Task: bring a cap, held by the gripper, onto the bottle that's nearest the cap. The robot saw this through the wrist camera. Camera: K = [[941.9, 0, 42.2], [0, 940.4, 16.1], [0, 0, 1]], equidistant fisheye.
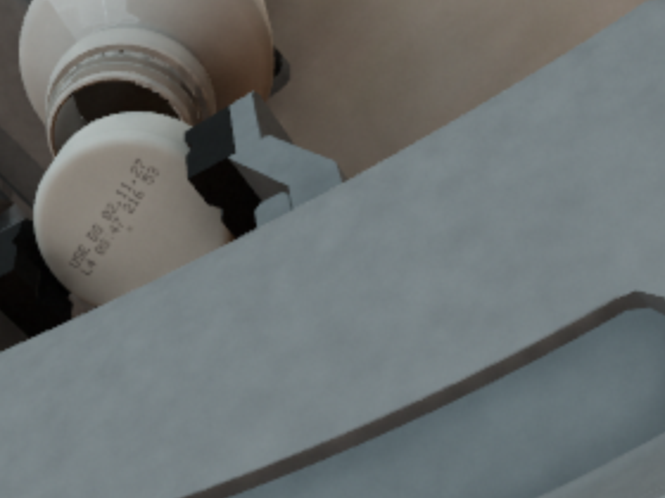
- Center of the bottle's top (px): [119, 142]
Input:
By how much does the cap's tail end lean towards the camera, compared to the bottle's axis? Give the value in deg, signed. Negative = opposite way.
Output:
10.1
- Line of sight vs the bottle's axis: 31.7°
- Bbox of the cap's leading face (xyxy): [48, 110, 240, 290]
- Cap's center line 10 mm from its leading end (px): [133, 224]
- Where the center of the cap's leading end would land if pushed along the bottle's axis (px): [158, 141]
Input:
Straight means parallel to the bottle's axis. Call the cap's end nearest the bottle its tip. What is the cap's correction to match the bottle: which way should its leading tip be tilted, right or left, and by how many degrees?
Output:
Left, 4.0 degrees
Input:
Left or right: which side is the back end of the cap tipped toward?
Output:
Left
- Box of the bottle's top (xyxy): [45, 74, 194, 204]
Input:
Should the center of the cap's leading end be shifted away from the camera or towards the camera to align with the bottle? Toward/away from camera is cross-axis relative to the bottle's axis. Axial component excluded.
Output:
Away
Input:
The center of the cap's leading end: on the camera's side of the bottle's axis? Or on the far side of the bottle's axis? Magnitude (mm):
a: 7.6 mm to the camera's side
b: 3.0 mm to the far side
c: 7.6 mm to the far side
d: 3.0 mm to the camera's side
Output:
d
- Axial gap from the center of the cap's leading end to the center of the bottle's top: 24.8 mm
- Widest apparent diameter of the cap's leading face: 195 px
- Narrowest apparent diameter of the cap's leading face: 176 px
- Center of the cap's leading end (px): [142, 204]
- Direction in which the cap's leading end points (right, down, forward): [0.26, -0.20, 0.94]
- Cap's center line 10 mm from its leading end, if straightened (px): [134, 233]
